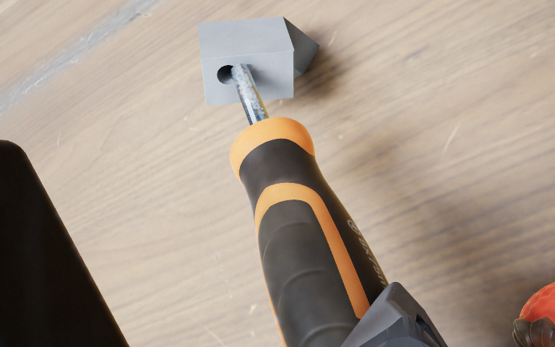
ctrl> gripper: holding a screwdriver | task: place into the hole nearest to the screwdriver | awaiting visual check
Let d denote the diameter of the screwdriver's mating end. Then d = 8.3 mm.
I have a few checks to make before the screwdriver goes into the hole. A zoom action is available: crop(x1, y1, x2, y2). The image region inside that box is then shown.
crop(170, 30, 270, 130)
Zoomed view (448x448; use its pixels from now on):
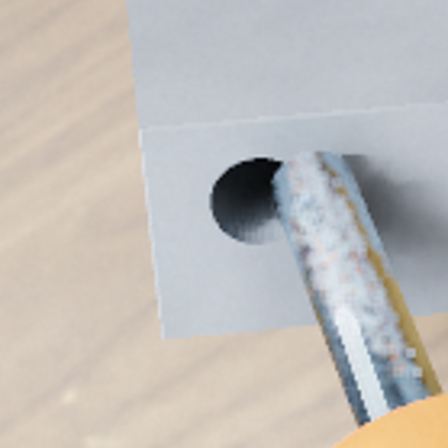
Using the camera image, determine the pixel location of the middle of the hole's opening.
(259, 201)
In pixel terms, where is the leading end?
(311, 184)
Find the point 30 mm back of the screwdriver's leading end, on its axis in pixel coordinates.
(389, 381)
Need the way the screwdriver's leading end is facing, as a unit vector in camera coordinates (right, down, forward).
[-0.28, -0.71, 0.65]
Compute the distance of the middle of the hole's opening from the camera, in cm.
27.7 cm
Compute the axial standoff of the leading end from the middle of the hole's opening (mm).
1.8 mm
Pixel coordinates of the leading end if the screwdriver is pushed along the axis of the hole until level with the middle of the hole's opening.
(309, 175)
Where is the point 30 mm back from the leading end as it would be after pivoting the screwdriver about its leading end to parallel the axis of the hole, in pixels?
(341, 348)
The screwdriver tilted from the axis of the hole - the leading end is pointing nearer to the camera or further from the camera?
Nearer
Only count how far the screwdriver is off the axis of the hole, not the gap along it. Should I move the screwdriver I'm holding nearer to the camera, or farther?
I should move it farther.
